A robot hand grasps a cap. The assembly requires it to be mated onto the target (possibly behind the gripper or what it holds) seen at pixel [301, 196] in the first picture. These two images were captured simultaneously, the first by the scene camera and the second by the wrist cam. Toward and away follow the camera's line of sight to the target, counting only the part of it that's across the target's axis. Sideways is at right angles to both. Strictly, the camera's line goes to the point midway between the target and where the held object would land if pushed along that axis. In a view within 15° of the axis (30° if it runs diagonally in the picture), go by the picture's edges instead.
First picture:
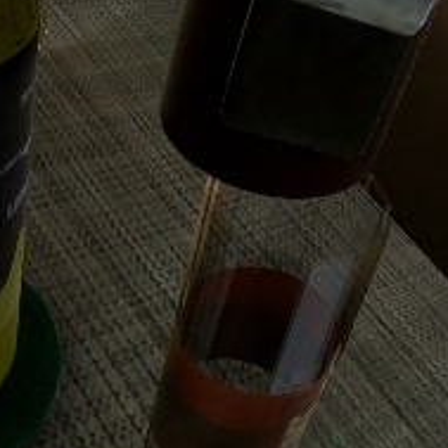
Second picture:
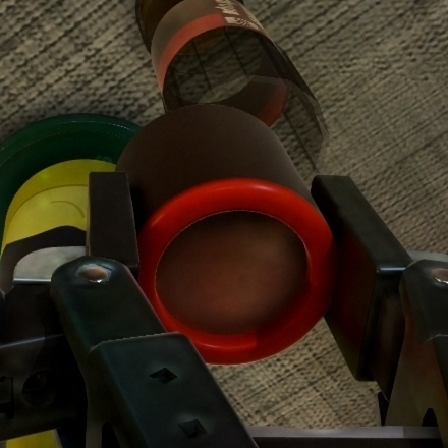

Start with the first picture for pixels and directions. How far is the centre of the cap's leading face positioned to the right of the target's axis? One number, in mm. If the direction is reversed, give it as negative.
-8.5
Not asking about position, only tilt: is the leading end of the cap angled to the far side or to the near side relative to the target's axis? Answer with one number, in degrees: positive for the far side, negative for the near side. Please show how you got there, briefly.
If it were straight, the cap would be seen about 53° from end-on
It's seen about 54° from end-on
Its rear end leans 54 - 53 = 1° to the far side, so its leading end points to the near side
=> -1
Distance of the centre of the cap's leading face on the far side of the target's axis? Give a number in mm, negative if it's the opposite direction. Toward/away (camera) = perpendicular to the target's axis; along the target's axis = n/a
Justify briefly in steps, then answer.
The first picture: leading end at (271, 126), target at (301, 196)
The second picture: leading end at (201, 188), target at (251, 147)
Let g be the gap along the axis, d the offset away from the first picture's camera, and s the offset to the right in the first picture
s ≈ -8.5 mm
In the first picture it looks 10.3 mm out along the axis: 0.76 g + 0.65 d + 0.02 s = 10.3
In the second picture it looks 4.0 mm out along the axis: 0.46 g - 0.47 d - 0.75 s = 4.0
Solving: g = 5.1 mm, d = 10.1 mm
=> 10.1
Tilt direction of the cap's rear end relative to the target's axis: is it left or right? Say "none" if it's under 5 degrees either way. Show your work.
Leading end at (271, 126)
10 mm back along its center line: (284, 81)
If it were straight, that would be at (283, 81)
The difference has a component of 1.0 px right
At about 5.9 px/mm, that's 1.0 / 5.9 = 0.2 mm
Its rear end leans asin(0.2 / 10) = 1° that way, so its leading end points left
=> none
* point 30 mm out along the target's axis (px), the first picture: (345, 54)
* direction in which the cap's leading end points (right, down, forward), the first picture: [-0.33, 0.76, 0.56]
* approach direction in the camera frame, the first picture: [-0.31, 0.76, 0.56]
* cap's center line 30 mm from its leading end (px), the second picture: (222, 262)
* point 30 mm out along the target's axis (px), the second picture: (281, 216)
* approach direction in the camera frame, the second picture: [-0.03, -0.44, 0.90]
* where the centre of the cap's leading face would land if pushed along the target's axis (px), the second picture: (198, 177)
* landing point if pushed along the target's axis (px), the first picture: (265, 148)
